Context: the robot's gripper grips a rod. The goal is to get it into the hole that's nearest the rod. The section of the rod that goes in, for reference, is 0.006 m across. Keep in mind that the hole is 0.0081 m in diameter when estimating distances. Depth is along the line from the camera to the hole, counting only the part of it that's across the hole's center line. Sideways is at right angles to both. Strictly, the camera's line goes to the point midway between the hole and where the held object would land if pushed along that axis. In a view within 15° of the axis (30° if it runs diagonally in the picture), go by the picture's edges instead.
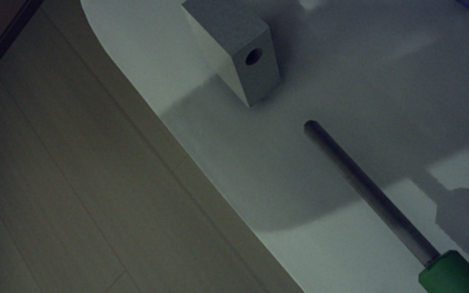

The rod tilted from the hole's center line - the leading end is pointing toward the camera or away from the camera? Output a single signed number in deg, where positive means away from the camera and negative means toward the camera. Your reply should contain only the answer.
+3

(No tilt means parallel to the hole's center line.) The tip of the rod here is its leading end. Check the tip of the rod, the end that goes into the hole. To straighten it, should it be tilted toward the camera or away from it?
Toward the camera

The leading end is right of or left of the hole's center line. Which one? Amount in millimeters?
3 mm left
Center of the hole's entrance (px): (254, 56)
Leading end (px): (307, 123)
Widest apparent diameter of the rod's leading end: 16 px
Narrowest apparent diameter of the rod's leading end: 6 px
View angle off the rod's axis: 66 degrees
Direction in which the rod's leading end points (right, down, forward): [-0.55, -0.70, 0.47]
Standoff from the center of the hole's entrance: 34 mm
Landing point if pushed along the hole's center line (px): (248, 63)
